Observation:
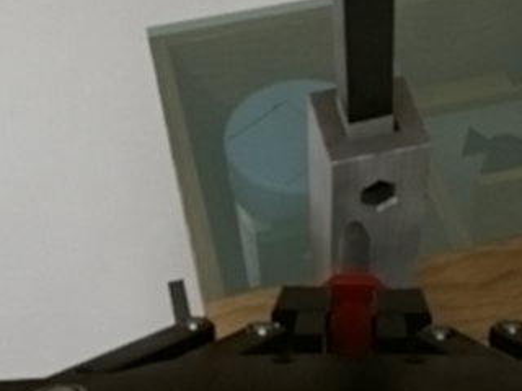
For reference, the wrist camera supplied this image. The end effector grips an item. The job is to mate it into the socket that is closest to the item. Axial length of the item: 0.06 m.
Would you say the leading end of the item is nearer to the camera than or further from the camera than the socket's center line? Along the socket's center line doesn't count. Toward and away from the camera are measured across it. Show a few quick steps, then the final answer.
Leading end at (355, 226), socket at (379, 195)
Gap along the axis ≈ 3.8 mm
Pushed straight in, it lands at (350, 213)
Its miss has a component of 6.1 px further from the camera
Scale that way ≈ 3.13 px/mm
Offset = 6.1 / 3.13 = 1.9 mm
So: further

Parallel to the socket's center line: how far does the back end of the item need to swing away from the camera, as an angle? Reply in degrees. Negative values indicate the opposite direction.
21

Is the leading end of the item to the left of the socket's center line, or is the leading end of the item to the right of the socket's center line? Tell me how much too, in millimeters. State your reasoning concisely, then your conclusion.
Leading end at (355, 226), socket at (379, 195)
Gap along the axis ≈ 3.8 mm
Pushed straight in, it lands at (350, 213)
Its miss has a component of 32.5 px to the left
Scale that way ≈ 4.99 px/mm
Offset = 32.5 / 4.99 = 6.5 mm
So: left, 6.5 mm

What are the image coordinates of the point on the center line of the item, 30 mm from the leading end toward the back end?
(352, 319)

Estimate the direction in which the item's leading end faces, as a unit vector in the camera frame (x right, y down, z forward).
[0.07, -0.65, 0.75]

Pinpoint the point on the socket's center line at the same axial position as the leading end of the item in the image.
(384, 209)

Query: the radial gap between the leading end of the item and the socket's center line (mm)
6.8 mm
